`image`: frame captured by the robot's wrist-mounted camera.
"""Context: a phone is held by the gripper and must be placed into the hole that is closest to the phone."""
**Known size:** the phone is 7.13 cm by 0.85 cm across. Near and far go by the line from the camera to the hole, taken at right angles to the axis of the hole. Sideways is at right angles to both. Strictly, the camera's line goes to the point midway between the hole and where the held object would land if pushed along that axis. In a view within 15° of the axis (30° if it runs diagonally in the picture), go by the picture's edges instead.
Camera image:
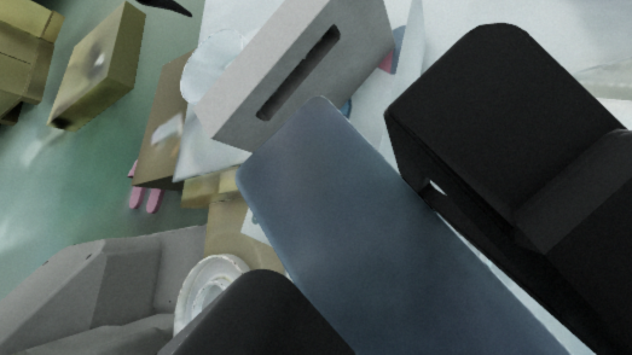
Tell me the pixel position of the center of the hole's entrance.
(299, 74)
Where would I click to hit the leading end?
(276, 134)
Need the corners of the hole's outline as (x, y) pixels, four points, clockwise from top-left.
(334, 22), (342, 36), (267, 123), (253, 115)
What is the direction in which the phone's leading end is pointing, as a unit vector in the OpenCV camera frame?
[-0.62, -0.69, 0.36]
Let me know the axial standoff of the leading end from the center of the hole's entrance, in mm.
21 mm
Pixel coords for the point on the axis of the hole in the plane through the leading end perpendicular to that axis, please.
(318, 90)
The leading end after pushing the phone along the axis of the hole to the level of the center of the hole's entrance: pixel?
(260, 115)
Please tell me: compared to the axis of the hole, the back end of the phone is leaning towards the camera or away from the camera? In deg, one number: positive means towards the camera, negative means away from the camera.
-9
